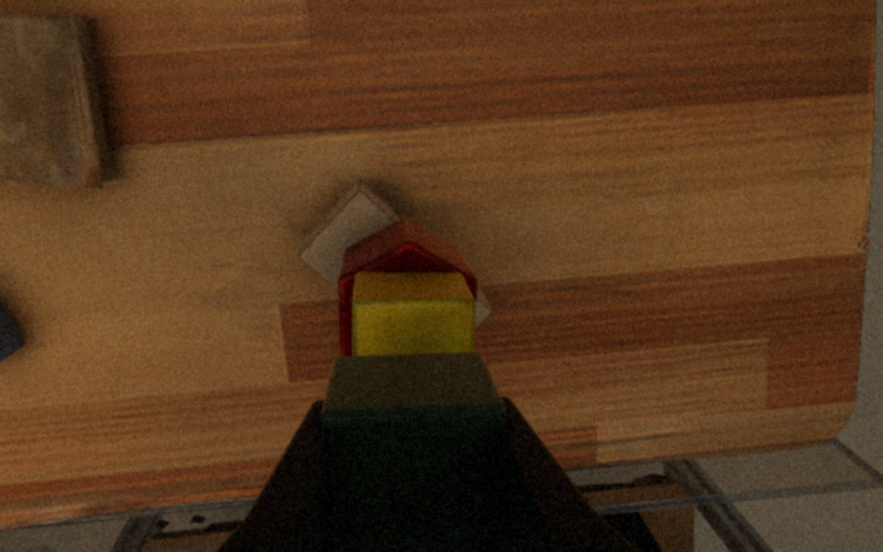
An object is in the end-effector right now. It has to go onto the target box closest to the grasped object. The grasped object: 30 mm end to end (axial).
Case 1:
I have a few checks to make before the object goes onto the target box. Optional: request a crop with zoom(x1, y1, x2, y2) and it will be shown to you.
zoom(240, 170, 610, 540)
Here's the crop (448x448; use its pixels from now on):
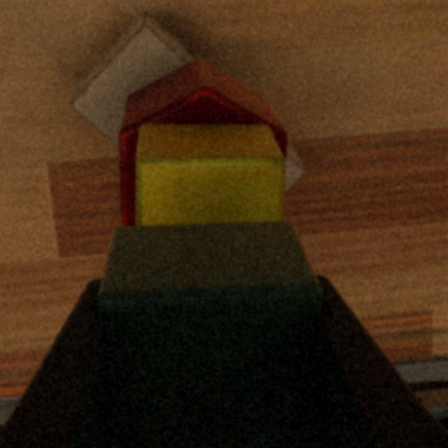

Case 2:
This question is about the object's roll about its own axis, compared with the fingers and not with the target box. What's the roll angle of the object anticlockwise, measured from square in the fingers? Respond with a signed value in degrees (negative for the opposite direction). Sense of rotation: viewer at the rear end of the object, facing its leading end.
1.5

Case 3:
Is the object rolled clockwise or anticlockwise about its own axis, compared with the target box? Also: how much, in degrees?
anticlockwise, 2.3°

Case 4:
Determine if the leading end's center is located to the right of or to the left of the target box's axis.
left

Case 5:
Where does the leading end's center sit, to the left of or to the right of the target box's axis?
left

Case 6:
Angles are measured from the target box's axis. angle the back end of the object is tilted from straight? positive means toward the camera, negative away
+2.9°

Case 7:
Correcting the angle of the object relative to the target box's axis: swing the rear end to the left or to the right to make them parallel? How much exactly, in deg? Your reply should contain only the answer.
right, 0.4°

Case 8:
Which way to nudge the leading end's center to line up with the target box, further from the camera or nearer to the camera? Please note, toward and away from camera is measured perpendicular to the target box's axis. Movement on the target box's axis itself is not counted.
nearer
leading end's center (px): [205, 305]
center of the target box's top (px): [211, 232]
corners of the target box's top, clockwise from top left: [137, 159], [288, 160], [282, 302], [136, 303]
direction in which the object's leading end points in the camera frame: [-0.07, -0.19, 0.98]

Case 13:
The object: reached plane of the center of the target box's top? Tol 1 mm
no
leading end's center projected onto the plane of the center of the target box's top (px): [199, 243]
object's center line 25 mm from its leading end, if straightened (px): [213, 384]
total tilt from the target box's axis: 2.9°
